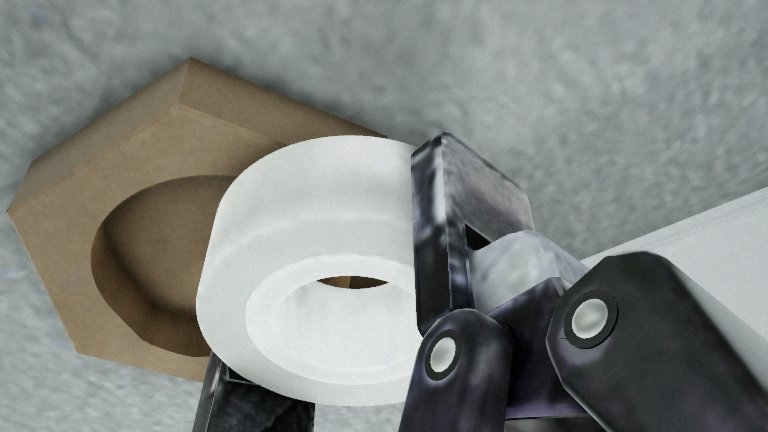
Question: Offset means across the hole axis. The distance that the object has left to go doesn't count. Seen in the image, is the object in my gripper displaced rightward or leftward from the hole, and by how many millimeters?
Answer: Rightward, 26 mm
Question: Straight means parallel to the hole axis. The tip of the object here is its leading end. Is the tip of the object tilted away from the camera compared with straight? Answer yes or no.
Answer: no
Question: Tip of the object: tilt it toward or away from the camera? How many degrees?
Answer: Away, 3°
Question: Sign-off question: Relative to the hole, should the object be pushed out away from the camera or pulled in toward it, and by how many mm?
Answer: Out away from the camera, 18 mm
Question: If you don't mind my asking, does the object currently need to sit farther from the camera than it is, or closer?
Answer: farther
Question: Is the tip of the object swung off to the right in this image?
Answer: Yes.
